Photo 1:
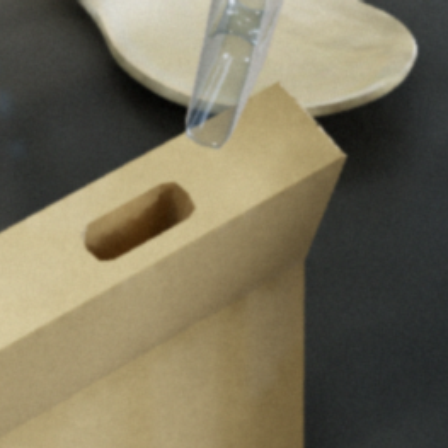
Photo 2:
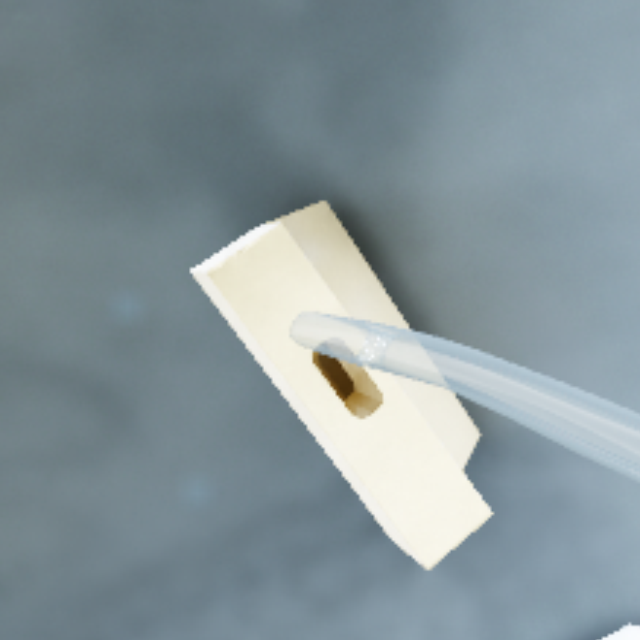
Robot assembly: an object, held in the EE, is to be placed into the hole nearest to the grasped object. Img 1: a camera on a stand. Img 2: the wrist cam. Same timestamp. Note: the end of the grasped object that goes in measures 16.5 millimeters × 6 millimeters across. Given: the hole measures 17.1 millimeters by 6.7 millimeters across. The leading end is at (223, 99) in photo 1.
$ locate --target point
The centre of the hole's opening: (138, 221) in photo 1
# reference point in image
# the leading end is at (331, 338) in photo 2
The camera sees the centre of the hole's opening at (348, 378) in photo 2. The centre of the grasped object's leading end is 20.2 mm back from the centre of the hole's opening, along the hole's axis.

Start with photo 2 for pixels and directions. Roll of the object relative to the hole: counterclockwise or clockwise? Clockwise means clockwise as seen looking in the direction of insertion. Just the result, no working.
counterclockwise
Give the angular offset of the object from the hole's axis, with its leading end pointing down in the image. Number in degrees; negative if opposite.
-1
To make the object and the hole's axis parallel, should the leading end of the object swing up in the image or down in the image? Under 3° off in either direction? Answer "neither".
neither
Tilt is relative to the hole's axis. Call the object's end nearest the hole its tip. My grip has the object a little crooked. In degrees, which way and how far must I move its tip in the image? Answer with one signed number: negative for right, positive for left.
-8°
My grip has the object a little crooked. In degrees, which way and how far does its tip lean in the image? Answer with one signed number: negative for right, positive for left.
8°
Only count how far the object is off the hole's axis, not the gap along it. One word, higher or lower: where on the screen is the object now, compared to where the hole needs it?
higher
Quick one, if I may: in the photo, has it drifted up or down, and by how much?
Up, 8.8 mm
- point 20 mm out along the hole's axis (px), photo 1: (153, 141)
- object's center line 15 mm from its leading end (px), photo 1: (238, 41)
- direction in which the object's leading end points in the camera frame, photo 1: [0.05, 0.33, 0.94]
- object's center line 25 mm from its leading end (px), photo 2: (384, 349)
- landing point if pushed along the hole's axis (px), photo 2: (311, 332)
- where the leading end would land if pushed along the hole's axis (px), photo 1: (201, 182)
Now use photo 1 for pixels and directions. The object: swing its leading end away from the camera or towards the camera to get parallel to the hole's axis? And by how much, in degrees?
8° towards
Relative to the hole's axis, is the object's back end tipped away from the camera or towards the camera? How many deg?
8° towards
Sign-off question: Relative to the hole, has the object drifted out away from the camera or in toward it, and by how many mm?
Out away from the camera, 8.3 mm
